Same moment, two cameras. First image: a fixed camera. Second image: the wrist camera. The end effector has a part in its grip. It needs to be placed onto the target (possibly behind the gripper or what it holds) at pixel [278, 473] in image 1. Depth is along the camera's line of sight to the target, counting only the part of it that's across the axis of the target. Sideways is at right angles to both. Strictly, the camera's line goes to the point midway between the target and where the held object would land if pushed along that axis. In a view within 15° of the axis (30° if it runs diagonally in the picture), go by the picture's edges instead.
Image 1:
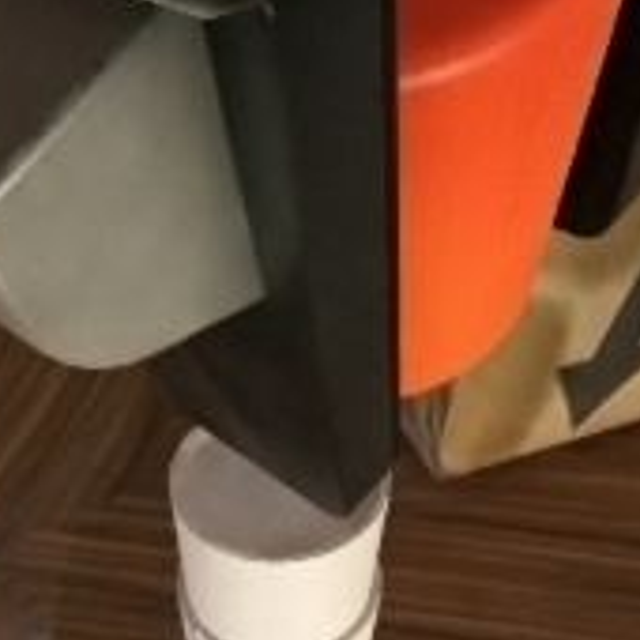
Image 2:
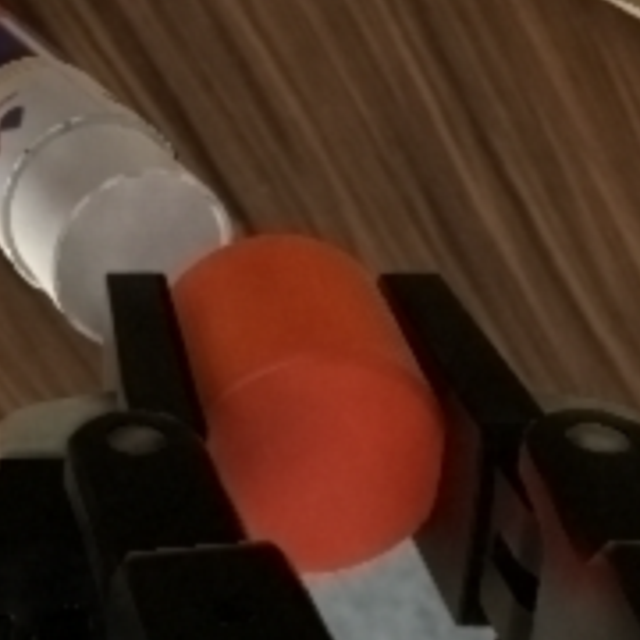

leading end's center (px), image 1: (365, 265)
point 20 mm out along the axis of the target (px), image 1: (279, 303)
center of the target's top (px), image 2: (143, 260)
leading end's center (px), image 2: (268, 340)
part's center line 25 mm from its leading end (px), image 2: (317, 469)
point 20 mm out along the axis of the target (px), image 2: (204, 324)
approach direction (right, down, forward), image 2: [-0.25, -0.33, 0.91]
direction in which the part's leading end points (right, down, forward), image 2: [-0.03, -0.42, 0.91]
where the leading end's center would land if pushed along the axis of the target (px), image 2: (201, 274)
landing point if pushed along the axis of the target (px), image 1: (344, 444)
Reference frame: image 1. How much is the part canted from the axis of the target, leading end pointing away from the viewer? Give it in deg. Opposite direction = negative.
13
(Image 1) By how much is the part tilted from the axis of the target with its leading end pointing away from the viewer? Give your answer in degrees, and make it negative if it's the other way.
13
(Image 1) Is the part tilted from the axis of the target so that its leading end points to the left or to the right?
right
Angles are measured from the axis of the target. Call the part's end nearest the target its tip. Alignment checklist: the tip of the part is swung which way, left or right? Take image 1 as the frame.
right
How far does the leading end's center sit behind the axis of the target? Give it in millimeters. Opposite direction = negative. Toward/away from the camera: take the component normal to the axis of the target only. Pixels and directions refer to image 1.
4
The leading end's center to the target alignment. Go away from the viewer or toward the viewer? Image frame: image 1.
toward
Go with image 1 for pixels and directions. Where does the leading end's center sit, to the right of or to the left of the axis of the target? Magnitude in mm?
right, 7 mm
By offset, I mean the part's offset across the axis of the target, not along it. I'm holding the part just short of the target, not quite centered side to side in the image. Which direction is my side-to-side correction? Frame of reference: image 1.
Leftward.
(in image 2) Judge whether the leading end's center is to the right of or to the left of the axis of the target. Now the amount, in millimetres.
right, 4 mm
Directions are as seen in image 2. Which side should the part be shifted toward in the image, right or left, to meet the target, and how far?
Left, 4 mm
